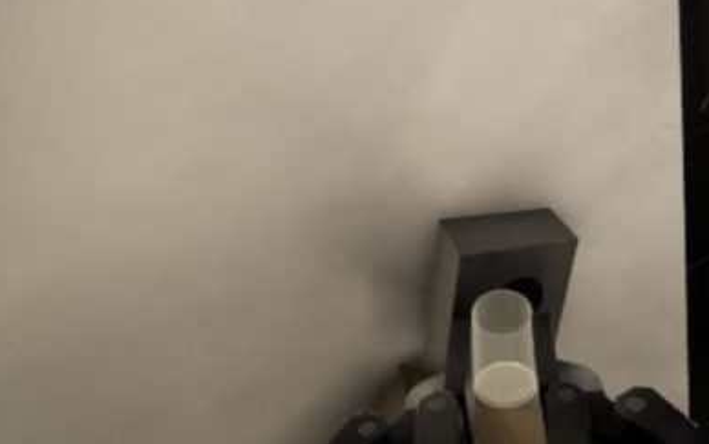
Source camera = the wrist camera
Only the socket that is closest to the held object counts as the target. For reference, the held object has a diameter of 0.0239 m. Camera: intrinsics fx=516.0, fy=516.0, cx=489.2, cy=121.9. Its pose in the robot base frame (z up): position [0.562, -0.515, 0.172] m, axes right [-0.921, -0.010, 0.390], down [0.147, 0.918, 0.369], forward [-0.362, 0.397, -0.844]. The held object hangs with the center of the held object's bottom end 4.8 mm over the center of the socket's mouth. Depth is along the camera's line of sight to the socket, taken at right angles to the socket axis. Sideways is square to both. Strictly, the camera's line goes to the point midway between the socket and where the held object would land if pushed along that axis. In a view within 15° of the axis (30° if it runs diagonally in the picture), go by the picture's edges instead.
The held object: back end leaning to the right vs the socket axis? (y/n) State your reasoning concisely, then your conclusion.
Leading end at (502, 313)
30 mm back along its center line: (504, 378)
If it were straight, that would be at (537, 372)
The difference has a component of 31.2 px to the left
At about 2.99 px/mm, that's 31.2 / 2.99 = 10.4 mm
Its back end leans asin(10.4 / 30) = 20° that way, so its leading end points to the right
=> No
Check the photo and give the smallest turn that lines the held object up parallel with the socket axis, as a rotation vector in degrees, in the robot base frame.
[1, -22, 0]
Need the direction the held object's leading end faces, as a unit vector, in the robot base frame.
[-0.38, -0.01, -0.93]
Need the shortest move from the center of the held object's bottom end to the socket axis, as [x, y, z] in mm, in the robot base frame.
[-8.8, 1.8, 0.0]
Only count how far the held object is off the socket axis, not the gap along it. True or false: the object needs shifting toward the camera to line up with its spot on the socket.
False
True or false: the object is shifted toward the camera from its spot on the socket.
True
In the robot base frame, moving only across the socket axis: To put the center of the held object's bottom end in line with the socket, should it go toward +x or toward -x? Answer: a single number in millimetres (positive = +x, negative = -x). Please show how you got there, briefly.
Move to the right ≈ 7.2 mm, along [-0.90, -0.43, 0.00]
Move further from the camera ≈ 5.4 mm, along [-0.43, 0.90, 0.00]
x: 7.2 × -0.9 + 5.4 × -0.43 = -8.8 mm
=> -8.8
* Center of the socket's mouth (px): (516, 302)
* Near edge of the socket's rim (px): (505, 284)
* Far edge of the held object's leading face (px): (513, 333)
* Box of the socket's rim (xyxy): [488, 277, 543, 326]
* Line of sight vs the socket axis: 49°
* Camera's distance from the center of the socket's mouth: 22.3 cm
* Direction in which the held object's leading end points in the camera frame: [-0.01, -0.41, 0.91]
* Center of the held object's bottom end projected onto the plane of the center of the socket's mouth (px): (497, 304)
